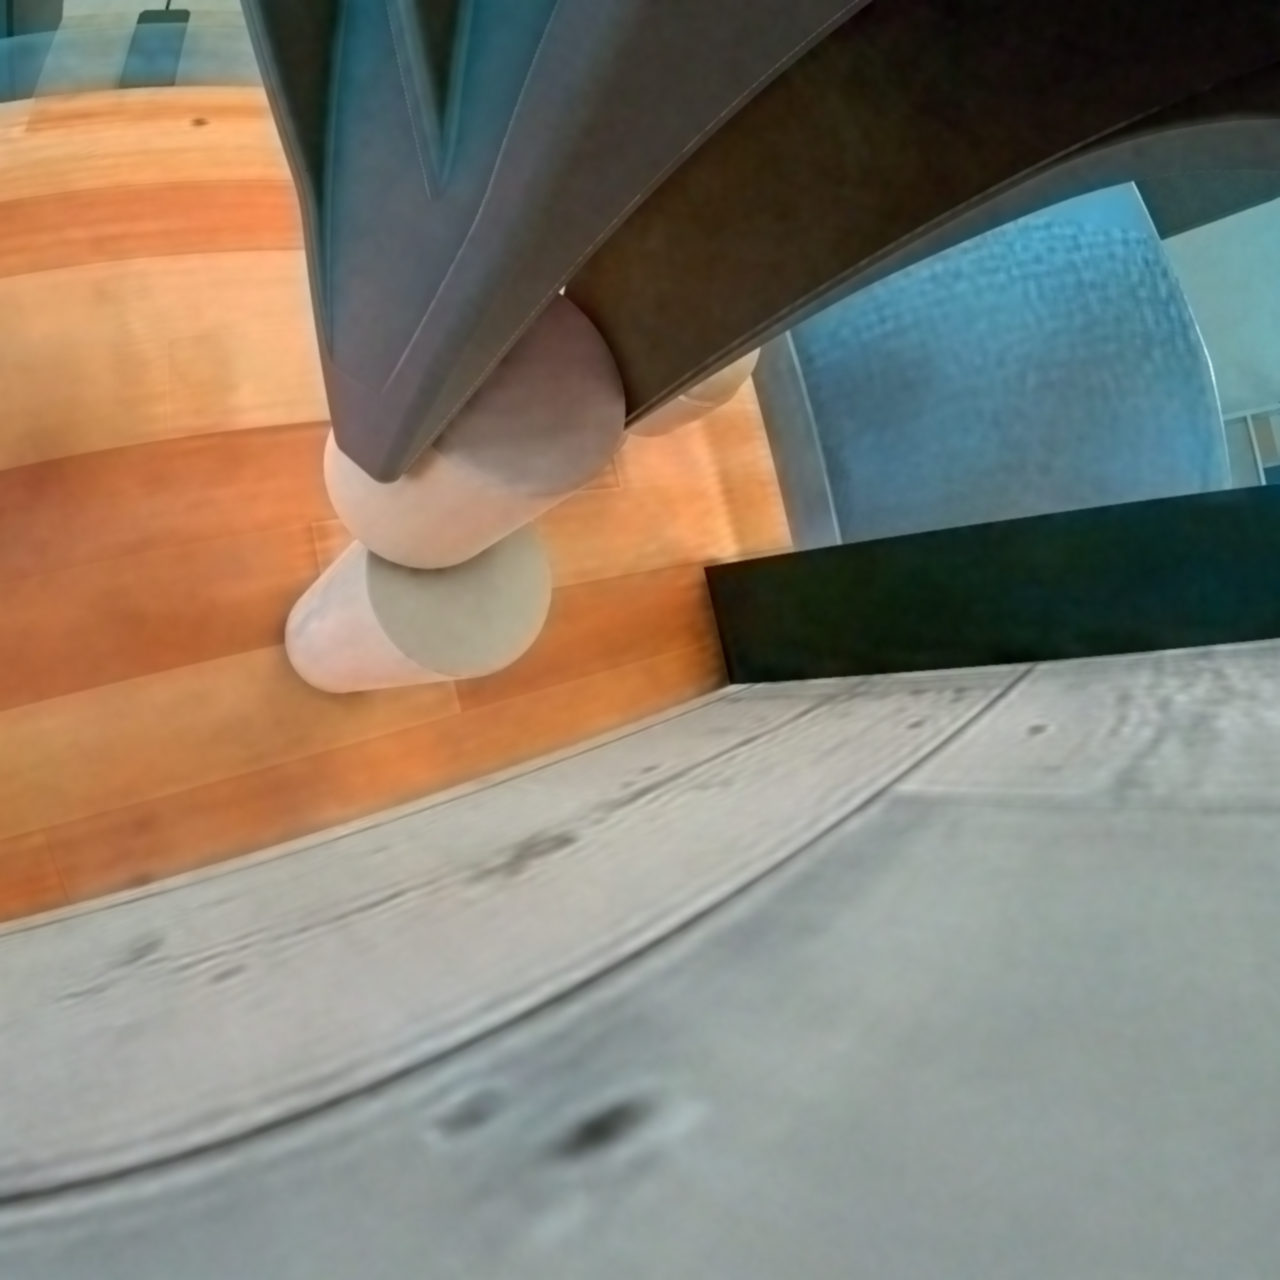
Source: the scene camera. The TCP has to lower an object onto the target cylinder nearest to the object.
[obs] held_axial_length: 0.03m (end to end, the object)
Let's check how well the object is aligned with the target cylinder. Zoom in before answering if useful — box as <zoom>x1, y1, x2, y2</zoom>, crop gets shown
<zoom>50, 120, 780, 850</zoom>
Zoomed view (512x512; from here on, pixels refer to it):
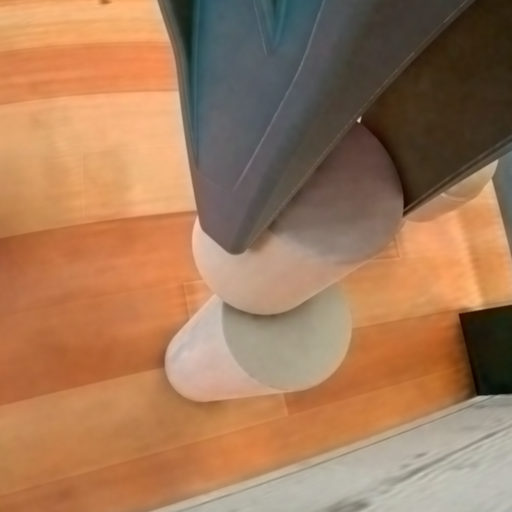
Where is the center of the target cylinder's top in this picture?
(290,318)
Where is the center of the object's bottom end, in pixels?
(260,245)
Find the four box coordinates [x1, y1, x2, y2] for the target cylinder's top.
[221, 249, 352, 391]
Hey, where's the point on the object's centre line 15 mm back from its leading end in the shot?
(291,214)
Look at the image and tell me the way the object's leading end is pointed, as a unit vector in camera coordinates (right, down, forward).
[-0.62, 0.16, 0.77]
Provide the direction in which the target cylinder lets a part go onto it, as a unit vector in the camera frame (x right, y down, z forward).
[-0.61, 0.10, 0.79]
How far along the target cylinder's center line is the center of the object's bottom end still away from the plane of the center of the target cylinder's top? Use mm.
1.7 mm
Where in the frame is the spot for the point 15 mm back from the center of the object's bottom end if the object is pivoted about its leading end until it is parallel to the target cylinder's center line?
(289,218)
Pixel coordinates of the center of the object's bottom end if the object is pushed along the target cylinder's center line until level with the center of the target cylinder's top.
(258,248)
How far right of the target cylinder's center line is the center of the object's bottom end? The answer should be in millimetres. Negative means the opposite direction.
-8.3
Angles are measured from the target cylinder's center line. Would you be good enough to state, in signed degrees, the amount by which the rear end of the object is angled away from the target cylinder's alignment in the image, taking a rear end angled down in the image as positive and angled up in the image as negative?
-4°
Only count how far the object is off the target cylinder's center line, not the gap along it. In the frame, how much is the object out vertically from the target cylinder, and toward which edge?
13.8 mm, toward the top edge
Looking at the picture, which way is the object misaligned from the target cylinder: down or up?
Up
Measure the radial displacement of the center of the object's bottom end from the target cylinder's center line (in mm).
16.1
